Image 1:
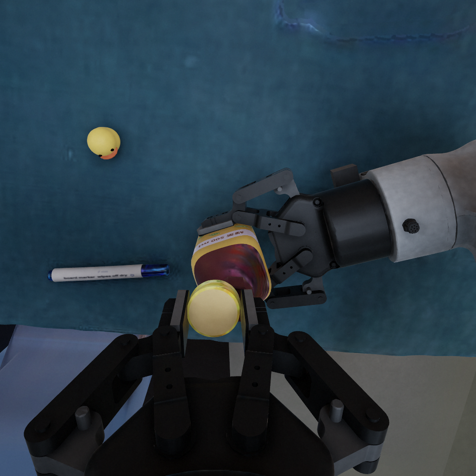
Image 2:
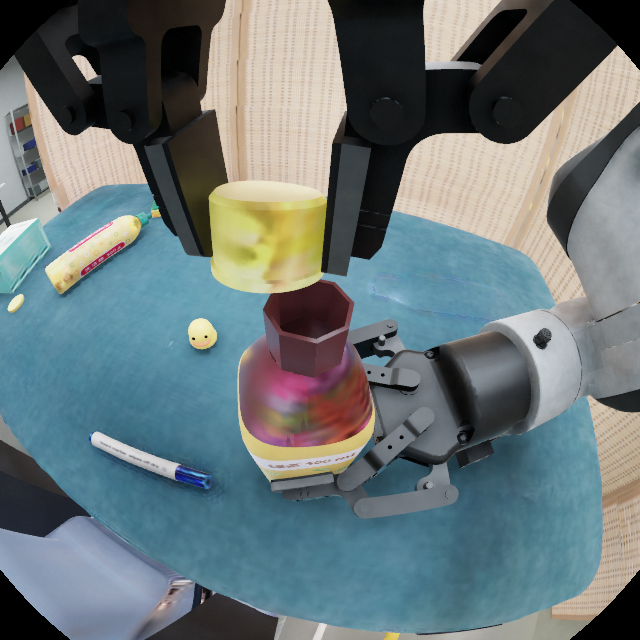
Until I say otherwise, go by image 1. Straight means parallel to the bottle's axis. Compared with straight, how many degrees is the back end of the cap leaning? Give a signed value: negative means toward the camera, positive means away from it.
-12.3°
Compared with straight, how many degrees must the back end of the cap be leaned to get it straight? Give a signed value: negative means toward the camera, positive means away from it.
+12.3°
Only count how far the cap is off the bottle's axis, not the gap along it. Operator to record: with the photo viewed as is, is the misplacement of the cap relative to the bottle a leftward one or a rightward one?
Leftward
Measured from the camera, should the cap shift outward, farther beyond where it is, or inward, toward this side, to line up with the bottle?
Outward
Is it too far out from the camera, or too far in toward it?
Too far in toward the camera, 4.7 mm.
